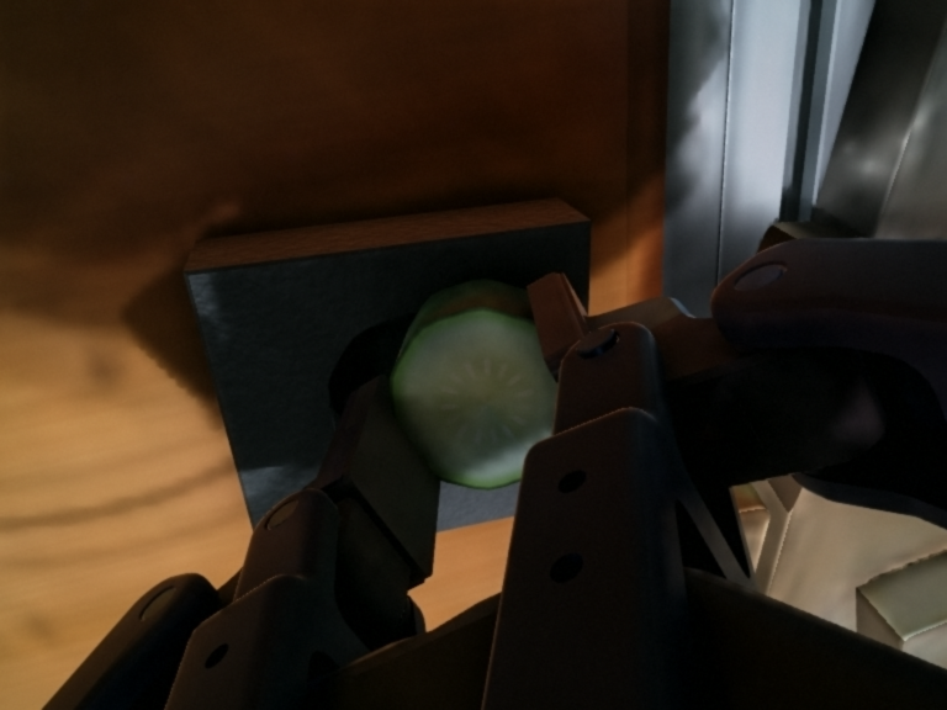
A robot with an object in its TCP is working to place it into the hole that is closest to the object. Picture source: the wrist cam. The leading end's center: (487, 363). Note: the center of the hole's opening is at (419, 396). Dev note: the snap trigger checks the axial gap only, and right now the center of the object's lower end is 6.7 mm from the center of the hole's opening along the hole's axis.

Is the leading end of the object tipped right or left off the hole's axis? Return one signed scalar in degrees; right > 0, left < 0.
12
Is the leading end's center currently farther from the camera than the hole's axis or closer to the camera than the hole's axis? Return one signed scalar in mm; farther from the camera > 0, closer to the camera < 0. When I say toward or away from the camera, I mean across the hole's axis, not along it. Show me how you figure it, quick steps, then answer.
Leading end at (487, 363), hole at (419, 396)
Gap along the axis ≈ 6.7 mm
Pushed straight in, it lands at (479, 349)
Its miss has a component of 19.3 px closer to the camera
Scale that way ≈ 3.96 px/mm
Offset = 19.3 / 3.96 = 4.9 mm
=> -4.9
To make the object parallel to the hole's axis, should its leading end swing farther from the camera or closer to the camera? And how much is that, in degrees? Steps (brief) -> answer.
Leading end at (487, 363)
10 mm back along its center line: (486, 381)
If it were straight, that would be at (500, 386)
The difference has a component of 8.7 px closer to the camera
At about 4.33 px/mm, that's 8.7 / 4.33 = 2.0 mm
Its tail end leans asin(2.0 / 10) = 12° that way, so its leading end points farther from the camera
=> 12° closer
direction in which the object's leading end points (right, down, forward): [0.03, -0.35, 0.94]
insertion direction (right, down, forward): [-0.24, -0.44, 0.86]
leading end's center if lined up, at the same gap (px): (425, 412)
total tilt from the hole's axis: 17°
